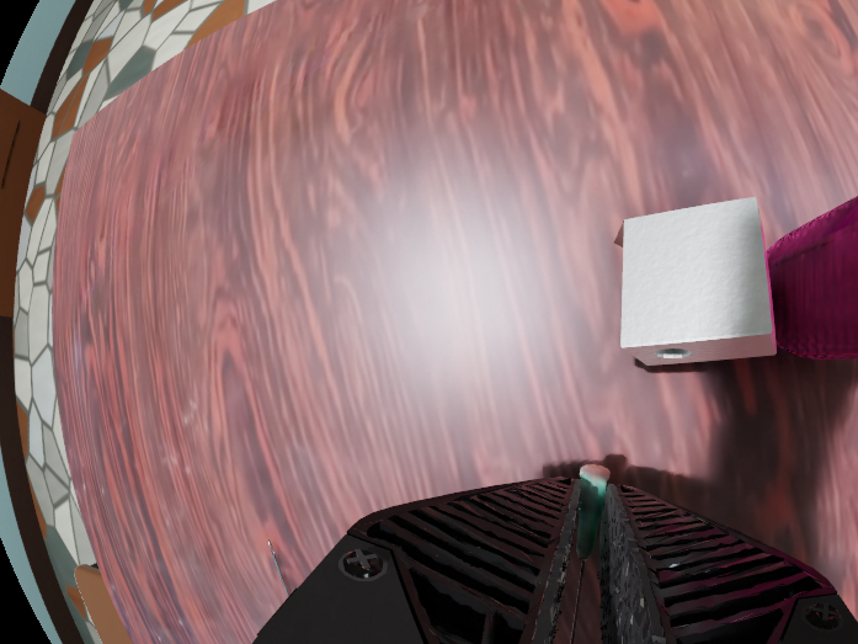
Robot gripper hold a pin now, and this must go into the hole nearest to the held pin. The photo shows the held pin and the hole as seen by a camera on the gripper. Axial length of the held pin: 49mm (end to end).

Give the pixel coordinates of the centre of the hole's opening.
[672, 353]
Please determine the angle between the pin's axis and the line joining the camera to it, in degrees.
64
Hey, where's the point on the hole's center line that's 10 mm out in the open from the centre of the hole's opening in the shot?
[672, 394]
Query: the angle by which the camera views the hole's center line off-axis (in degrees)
75
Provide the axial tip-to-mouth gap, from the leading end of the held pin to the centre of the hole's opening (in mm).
28
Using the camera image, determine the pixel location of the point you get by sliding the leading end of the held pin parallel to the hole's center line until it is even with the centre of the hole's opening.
[600, 351]
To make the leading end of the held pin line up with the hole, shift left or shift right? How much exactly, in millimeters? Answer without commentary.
17 mm right
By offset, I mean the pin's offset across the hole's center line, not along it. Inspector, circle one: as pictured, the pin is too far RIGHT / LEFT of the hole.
Left
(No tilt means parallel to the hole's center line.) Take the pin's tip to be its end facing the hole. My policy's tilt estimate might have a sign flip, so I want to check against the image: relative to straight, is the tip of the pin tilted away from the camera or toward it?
The tip is tilted away from the camera.
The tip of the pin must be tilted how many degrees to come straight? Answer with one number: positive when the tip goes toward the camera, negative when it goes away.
+27°
